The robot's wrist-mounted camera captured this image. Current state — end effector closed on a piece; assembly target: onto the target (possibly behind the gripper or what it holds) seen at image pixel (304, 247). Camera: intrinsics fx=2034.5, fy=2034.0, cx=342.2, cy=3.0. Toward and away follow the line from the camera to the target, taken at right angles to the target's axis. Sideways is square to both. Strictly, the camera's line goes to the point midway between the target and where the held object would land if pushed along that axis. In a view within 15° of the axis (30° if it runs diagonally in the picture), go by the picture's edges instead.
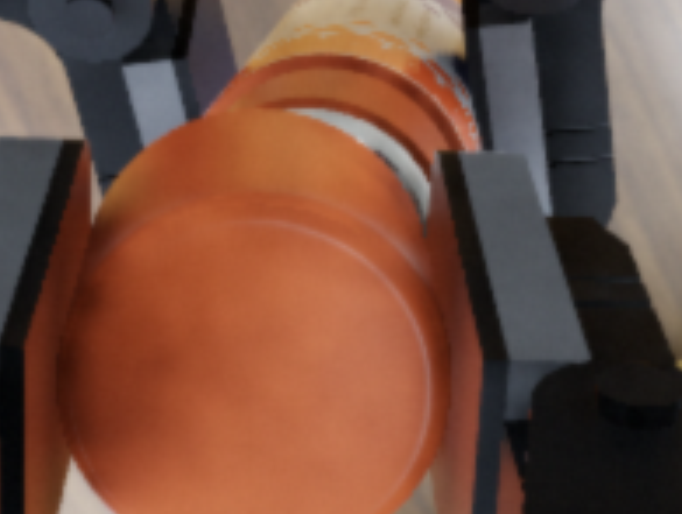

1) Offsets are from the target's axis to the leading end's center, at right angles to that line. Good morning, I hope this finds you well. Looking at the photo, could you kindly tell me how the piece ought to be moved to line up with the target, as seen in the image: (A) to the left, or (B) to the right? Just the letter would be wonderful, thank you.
B
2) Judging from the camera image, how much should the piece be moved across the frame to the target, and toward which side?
2 mm toward the right
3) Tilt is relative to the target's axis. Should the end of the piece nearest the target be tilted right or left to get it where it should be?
right
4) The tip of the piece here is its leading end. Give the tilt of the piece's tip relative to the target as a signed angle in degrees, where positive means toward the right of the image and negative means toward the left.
-8°
